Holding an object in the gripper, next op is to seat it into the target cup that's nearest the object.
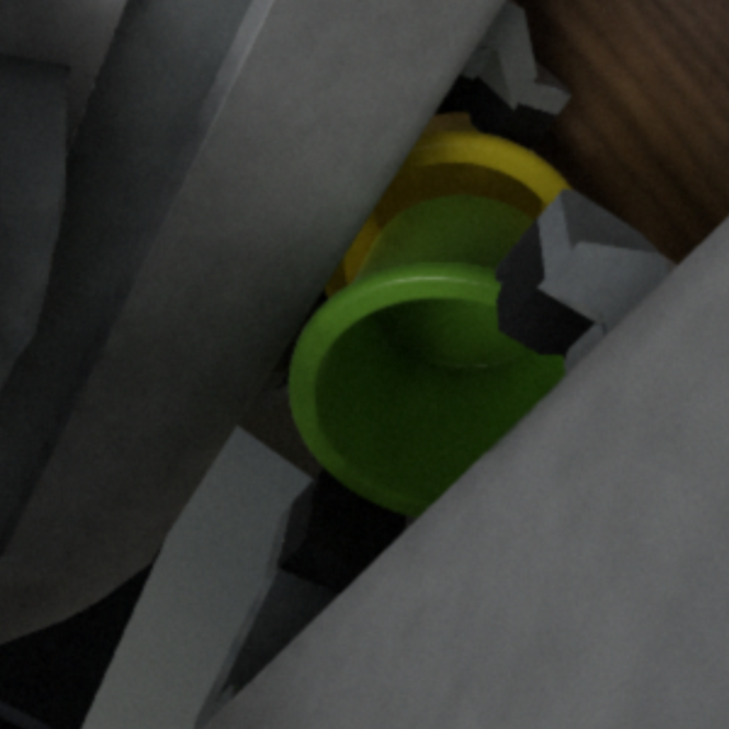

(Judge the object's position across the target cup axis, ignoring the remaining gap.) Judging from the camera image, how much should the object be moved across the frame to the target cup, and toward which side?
1.9 mm toward the left
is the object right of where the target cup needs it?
yes
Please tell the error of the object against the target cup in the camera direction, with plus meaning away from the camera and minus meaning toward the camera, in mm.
+1.1 mm
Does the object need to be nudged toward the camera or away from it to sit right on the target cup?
Toward it
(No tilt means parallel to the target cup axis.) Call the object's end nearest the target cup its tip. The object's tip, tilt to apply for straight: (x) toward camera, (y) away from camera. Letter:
y
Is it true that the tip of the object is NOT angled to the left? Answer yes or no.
yes
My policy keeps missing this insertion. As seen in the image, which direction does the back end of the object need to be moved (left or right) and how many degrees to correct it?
Right, 3 degrees
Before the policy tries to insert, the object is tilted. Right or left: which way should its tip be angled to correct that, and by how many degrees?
Left, 3 degrees
